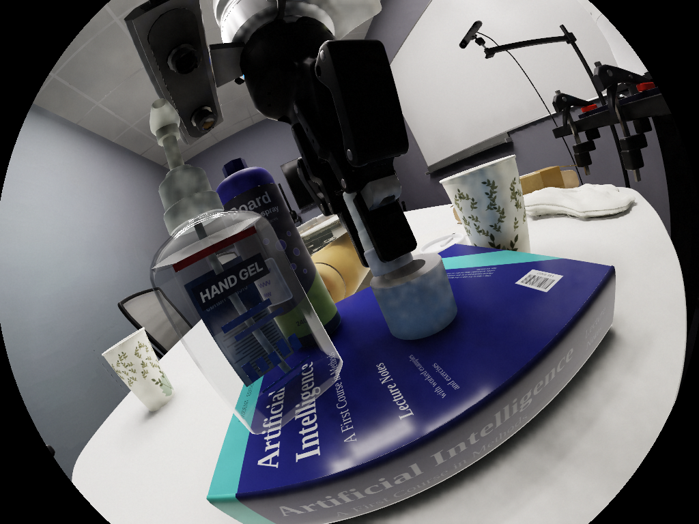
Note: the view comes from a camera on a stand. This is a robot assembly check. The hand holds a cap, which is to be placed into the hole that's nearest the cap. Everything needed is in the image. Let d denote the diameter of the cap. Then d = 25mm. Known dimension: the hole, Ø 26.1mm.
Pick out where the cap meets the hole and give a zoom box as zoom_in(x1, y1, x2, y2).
zoom_in(330, 230, 450, 350)
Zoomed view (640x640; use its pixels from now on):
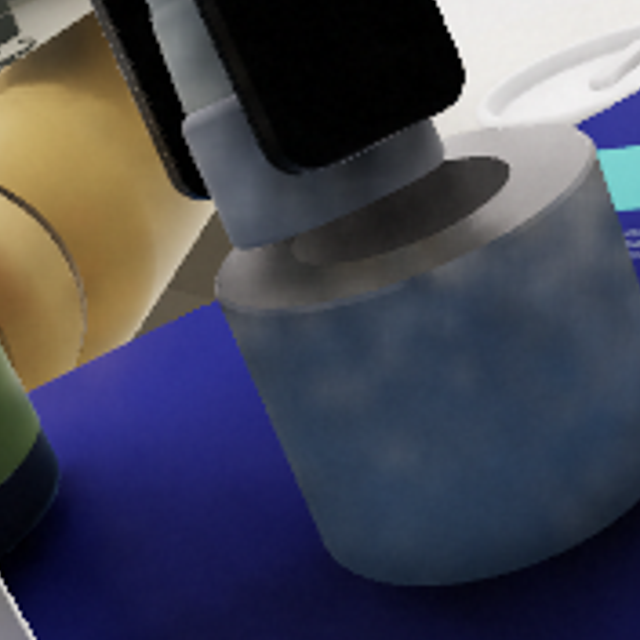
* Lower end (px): (341, 202)
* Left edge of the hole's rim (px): (291, 251)
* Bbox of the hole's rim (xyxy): [291, 156, 510, 264]
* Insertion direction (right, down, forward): [0.41, 0.90, 0.18]
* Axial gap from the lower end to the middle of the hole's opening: 4 mm
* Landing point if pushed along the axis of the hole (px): (355, 238)
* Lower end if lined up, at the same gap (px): (386, 172)
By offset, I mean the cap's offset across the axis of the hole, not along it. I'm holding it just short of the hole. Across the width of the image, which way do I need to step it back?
To the right.
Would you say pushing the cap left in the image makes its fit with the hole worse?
Yes
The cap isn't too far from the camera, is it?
No, it isn't.
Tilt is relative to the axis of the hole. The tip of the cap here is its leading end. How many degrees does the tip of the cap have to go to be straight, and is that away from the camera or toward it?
10°, away from the camera
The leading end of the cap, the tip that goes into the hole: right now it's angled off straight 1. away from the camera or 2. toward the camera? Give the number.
2
